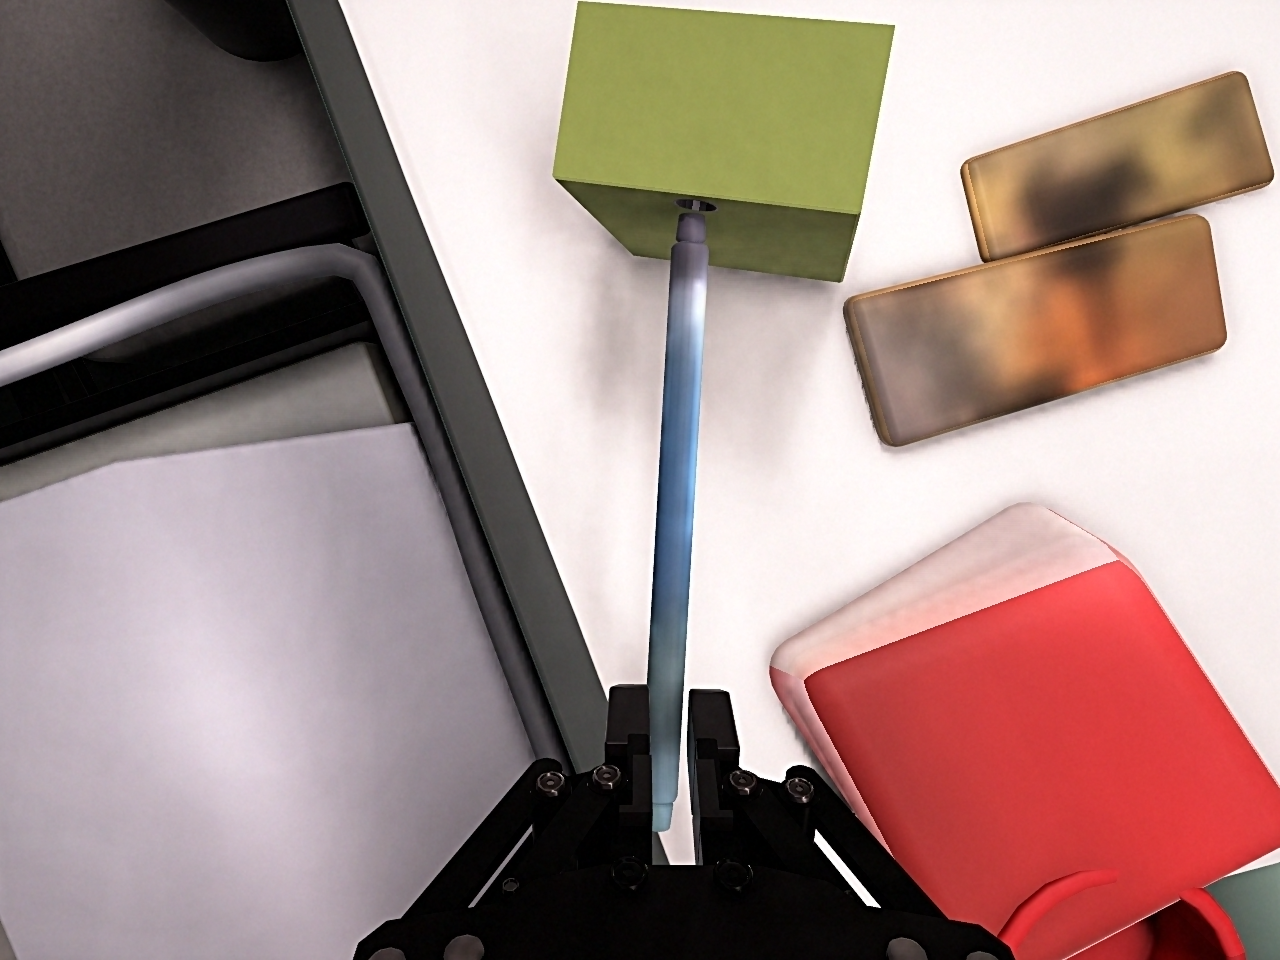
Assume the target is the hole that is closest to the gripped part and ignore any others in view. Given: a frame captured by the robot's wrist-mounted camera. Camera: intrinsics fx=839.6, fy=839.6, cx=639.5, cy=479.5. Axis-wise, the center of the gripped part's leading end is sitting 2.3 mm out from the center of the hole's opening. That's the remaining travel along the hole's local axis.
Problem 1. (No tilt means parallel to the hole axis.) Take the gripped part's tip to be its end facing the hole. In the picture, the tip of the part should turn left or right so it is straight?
right

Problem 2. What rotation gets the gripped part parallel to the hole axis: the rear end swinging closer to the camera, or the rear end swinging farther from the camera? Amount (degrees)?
4° farther

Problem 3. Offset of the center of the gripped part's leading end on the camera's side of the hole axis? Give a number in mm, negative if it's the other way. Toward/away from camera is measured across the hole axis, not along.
-0.3

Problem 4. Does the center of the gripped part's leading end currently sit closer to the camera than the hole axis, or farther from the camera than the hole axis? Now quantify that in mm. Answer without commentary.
0.3 mm farther

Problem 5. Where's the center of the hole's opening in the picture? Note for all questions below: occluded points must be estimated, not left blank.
(696, 205)

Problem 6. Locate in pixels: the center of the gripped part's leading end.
(692, 216)

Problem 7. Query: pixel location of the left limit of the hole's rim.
(675, 202)

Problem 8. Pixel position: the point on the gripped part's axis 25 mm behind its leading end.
(685, 333)

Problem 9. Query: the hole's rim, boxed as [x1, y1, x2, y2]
[676, 199, 716, 211]

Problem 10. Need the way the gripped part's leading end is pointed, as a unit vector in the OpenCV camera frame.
[0.06, -1.00, -0.03]

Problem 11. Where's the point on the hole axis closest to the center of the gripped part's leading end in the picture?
(694, 216)

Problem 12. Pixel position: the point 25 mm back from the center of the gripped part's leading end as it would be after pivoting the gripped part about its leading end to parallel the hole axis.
(672, 333)

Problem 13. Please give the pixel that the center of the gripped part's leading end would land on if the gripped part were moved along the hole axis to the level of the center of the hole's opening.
(693, 205)
